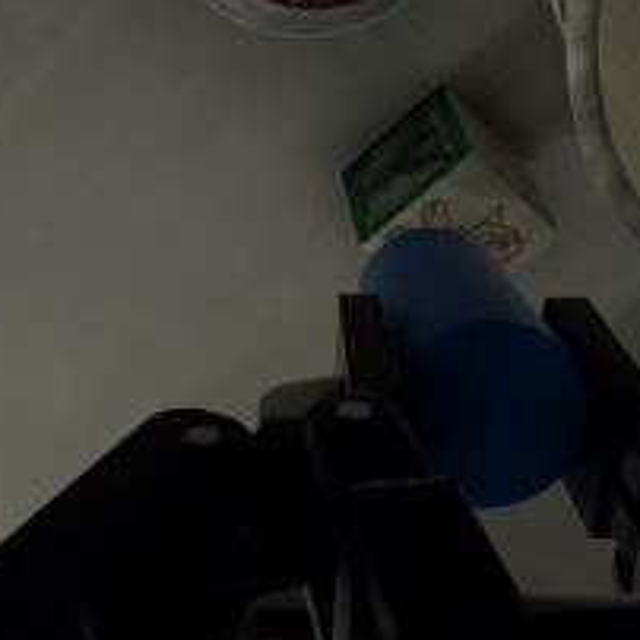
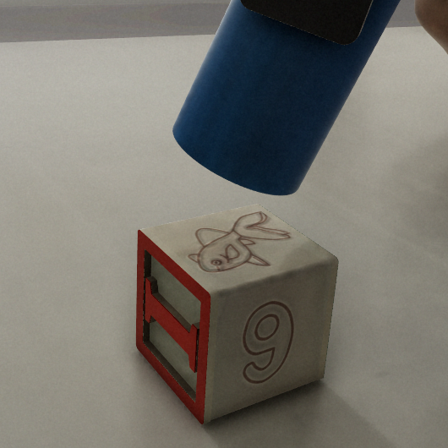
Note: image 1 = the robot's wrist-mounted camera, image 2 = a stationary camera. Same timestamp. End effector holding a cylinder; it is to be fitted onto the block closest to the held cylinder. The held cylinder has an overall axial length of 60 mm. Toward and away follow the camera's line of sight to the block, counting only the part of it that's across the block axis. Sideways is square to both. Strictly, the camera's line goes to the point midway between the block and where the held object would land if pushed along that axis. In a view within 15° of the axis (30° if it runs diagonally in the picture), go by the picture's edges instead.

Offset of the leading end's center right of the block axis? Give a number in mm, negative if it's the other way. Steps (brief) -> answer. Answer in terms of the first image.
Leading end at [429, 299], block at [462, 241]
Gap along the axis ≈ 14.6 mm
Pushed straight on, it lands at [415, 256]
Its miss has a component of 48.9 px left
Scale that way ≈ 4.96 px/mm
Offset = 48.9 / 4.96 = 9.9 mm
Answer: -9.9

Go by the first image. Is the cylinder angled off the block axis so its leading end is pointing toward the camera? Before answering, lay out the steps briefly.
Leading end at [429, 299]
50 mm back along its center line: [475, 391]
If it were straight, that would be at [491, 489]
The difference has a component of 80.5 px toward the camera
At about 4.41 px/mm, that's 80.5 / 4.41 = 18.3 mm
Its tail end leans asin(18.3 / 50) = 21° that way, so its leading end points away from the camera
Answer: No
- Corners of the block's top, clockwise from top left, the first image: [359, 246], [473, 149], [564, 236], [452, 322]
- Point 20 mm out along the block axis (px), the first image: [485, 300]
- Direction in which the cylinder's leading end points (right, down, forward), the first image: [0.02, -0.32, 0.95]
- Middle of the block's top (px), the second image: [236, 242]
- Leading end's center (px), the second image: [235, 158]
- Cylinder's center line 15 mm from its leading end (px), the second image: [267, 95]
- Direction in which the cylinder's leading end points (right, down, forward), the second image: [-0.43, 0.84, 0.34]
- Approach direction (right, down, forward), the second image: [-0.07, 0.92, 0.38]
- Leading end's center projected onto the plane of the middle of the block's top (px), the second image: [231, 221]

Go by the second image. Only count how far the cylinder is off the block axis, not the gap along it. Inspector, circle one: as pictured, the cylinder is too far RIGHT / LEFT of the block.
Left

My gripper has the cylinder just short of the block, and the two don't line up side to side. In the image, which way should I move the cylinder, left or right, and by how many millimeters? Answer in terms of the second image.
Right, 1.3 mm

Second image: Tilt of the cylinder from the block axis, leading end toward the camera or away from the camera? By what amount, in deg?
1 degree toward
